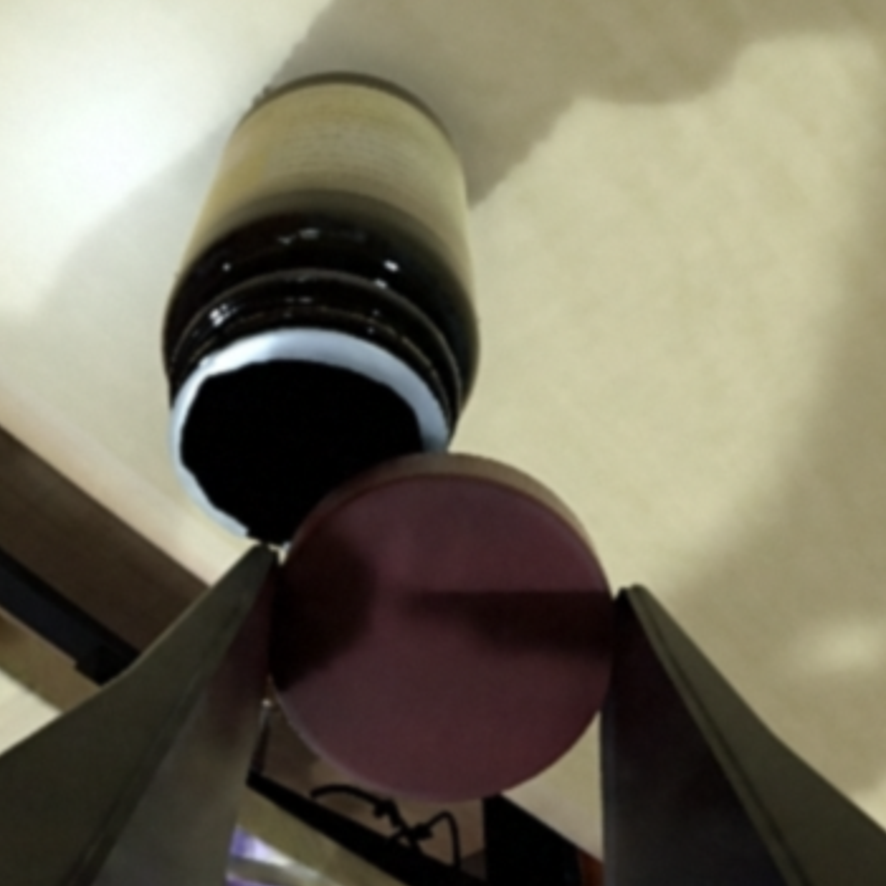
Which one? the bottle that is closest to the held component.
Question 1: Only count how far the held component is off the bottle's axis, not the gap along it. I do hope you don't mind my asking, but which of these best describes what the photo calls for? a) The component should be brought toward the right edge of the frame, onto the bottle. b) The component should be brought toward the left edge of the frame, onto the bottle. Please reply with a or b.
b
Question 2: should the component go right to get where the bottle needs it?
no
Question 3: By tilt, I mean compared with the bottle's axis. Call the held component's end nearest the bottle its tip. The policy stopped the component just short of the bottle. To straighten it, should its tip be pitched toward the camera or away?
Its tip should be pitched toward the camera.
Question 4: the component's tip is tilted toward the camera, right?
no
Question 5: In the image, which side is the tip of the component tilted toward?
Right
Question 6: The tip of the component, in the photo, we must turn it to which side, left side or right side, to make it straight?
left
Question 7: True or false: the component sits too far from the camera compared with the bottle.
True
